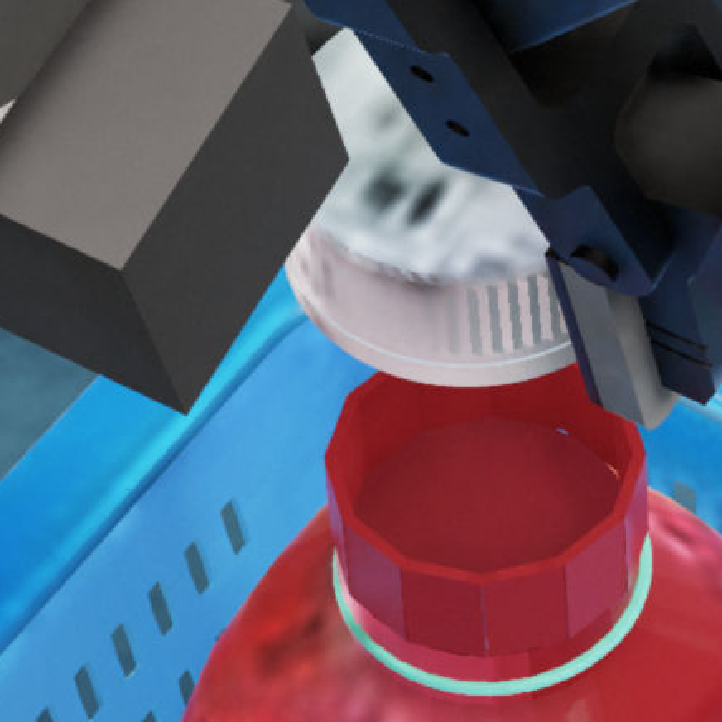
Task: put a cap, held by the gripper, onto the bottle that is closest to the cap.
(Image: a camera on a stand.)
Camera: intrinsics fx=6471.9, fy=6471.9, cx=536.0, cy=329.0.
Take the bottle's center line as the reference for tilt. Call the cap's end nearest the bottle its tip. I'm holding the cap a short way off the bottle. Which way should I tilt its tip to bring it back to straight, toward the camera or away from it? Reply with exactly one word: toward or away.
toward

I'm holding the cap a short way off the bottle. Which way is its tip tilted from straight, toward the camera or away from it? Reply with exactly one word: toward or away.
away

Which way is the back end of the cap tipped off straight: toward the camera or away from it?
The back end is tipped toward the camera.

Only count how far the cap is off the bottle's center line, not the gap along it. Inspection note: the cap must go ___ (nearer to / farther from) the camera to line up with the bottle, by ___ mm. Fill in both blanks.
Nearer to, 3.3 mm

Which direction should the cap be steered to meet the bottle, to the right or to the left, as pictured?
It should be steered to the left.

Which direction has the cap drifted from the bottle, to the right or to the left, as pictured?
It has drifted to the right.

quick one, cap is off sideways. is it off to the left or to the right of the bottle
to the right
